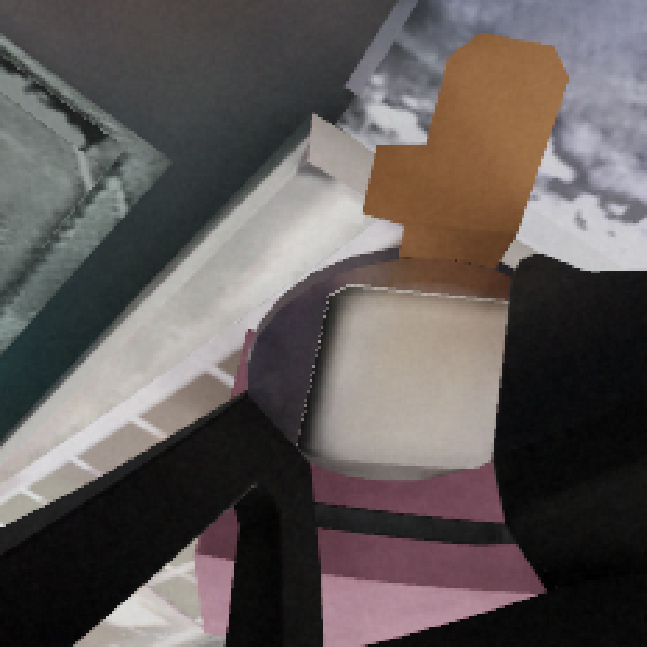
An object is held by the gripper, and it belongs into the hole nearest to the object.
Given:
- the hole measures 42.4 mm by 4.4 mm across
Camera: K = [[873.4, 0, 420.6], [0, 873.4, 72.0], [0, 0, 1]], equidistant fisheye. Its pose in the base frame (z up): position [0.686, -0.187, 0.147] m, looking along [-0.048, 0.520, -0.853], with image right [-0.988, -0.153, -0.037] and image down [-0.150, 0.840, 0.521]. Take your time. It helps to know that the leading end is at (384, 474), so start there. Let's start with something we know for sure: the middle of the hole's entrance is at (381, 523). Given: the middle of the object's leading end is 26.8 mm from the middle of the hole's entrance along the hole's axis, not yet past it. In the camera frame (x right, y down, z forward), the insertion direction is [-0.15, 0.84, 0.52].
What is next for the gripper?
Tilt the object's tail end 5° closer to the camera, pivoting on its leading end. Twist it 7° clockwise, as seen from its tail end. Move the object 1.5 mm right and 6.8 mm farther from the camera. Then guide it straight in.

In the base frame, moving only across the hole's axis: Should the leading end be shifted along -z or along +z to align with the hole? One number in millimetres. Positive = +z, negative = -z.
-6.5

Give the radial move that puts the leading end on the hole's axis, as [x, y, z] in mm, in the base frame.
[-2.5, 0.0, -6.5]

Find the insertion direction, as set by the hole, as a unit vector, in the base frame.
[0.00, 1.00, 0.00]

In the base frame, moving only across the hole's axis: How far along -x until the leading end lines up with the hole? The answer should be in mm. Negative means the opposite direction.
2.5

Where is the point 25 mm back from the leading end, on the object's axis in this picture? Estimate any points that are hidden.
(416, 359)

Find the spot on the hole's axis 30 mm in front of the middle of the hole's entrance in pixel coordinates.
(406, 428)

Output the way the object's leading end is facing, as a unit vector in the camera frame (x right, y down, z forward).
[-0.19, 0.87, 0.45]

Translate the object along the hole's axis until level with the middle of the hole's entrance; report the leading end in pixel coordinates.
(364, 554)

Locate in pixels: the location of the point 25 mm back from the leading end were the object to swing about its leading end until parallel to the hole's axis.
(409, 370)
